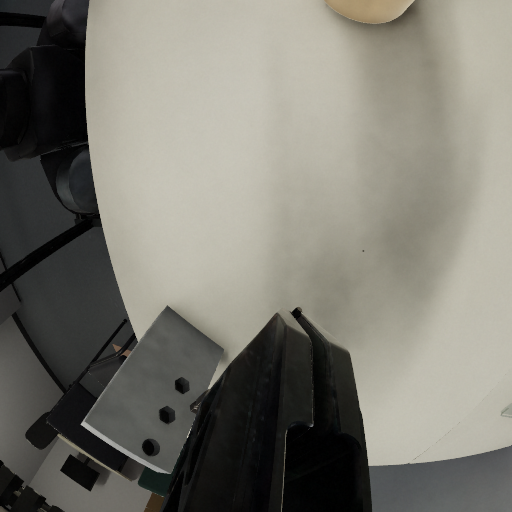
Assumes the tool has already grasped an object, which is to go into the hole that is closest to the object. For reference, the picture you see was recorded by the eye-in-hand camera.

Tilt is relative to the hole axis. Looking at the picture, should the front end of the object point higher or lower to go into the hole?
higher
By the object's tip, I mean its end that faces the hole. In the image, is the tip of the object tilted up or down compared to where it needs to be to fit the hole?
down
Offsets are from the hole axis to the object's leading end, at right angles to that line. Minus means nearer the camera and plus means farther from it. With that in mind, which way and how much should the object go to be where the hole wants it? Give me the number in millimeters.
-4.4 mm
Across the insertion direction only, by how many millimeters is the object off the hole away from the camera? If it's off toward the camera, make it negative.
+4.4 mm
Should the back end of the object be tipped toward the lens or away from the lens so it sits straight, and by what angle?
Away from the lens, 4°
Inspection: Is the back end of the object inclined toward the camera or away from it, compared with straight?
The back end is inclined 4° toward the camera.
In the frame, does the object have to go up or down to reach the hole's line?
It has to go up in the frame.
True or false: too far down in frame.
True
